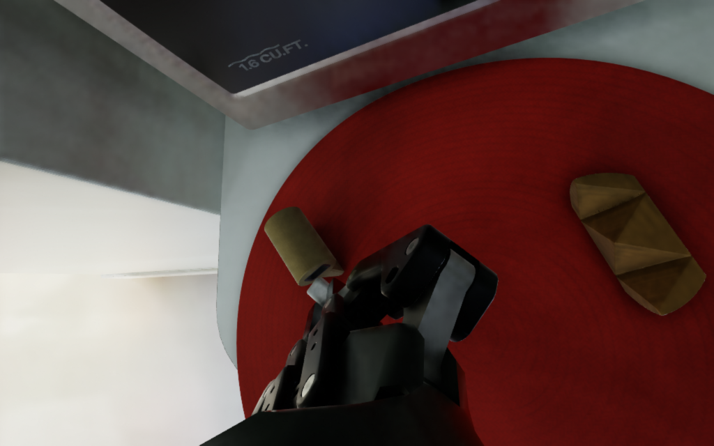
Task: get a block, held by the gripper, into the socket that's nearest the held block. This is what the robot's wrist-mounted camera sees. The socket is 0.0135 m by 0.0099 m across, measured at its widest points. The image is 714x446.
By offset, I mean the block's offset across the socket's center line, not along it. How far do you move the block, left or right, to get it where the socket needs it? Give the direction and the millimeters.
5.8 mm right
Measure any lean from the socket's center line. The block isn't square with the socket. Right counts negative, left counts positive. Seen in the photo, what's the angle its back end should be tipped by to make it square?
14°
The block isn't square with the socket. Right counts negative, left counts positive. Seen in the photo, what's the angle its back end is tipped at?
-14°
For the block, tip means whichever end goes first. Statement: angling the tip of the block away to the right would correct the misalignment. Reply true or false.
true
